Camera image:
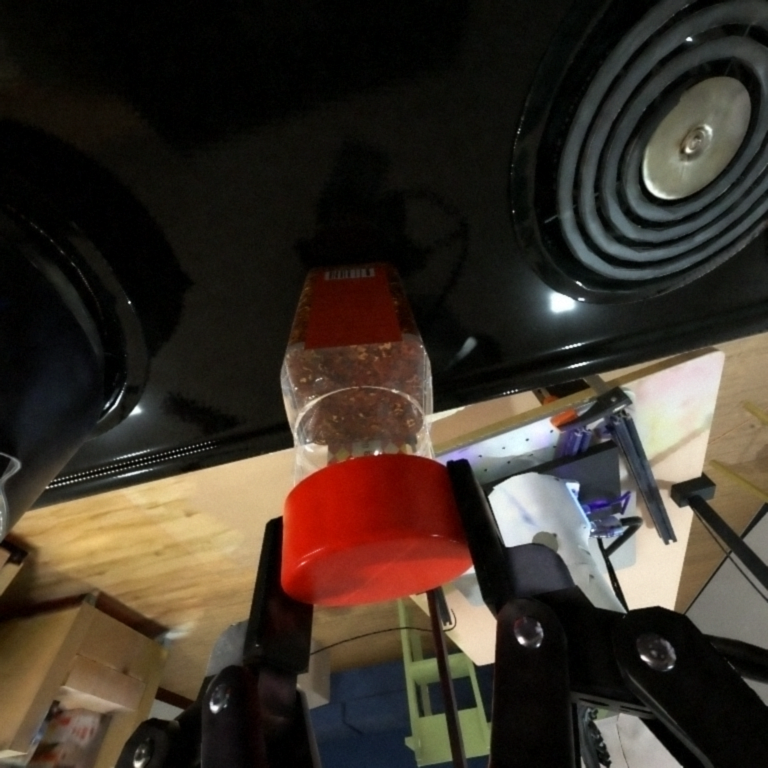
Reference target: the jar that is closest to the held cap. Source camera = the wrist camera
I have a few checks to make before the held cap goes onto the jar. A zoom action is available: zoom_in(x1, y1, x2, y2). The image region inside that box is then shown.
zoom_in(230, 330, 530, 630)
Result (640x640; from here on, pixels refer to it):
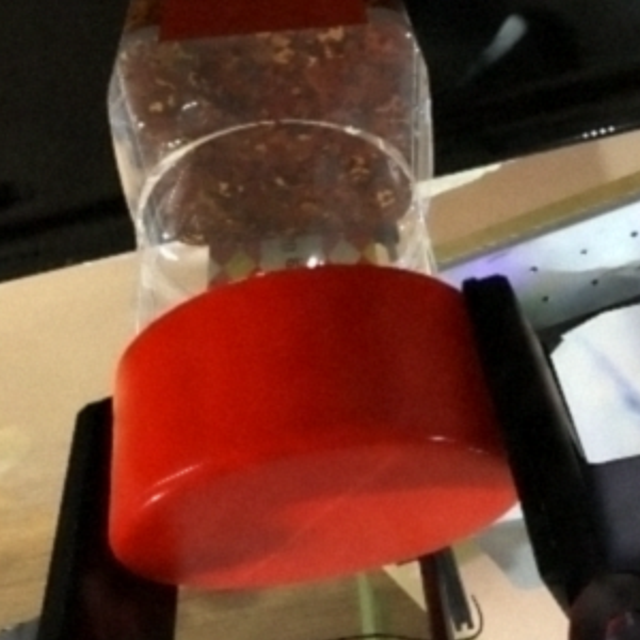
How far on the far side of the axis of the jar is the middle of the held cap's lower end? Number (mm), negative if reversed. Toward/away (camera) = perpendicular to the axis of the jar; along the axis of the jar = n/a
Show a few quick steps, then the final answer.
Leading end at (306, 369), jar at (290, 336)
Gap along the axis ≈ 5.6 mm
Pushed straight on, it lands at (304, 338)
Its miss has a component of 3.0 px away from the camera
Scale that way ≈ 3.99 px/mm
Offset = 3.0 / 3.99 = 0.8 mm
Final answer: 0.8
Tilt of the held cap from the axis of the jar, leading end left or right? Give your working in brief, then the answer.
Leading end at (306, 369)
20 mm back along its center line: (326, 511)
If it were straight, that would be at (317, 502)
The difference has a component of 8.0 px right
At about 7.64 px/mm, that's 8.0 / 7.64 = 1.0 mm
Its rear end leans asin(1.0 / 20) = 3° that way, so its leading end points left
Final answer: left
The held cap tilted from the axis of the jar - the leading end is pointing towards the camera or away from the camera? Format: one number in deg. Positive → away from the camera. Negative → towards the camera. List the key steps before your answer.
Leading end at (306, 369)
20 mm back along its center line: (326, 511)
If it were straight, that would be at (317, 502)
The difference has a component of 11.3 px away from the camera
At about 3.73 px/mm, that's 11.3 / 3.73 = 3.0 mm
Its rear end leans asin(3.0 / 20) = 9° that way, so its leading end points towards the camera
Final answer: -9
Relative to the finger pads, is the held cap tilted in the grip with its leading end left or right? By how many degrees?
1° left
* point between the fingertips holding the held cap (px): (308, 349)
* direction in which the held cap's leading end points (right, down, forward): [-0.15, -0.70, 0.70]
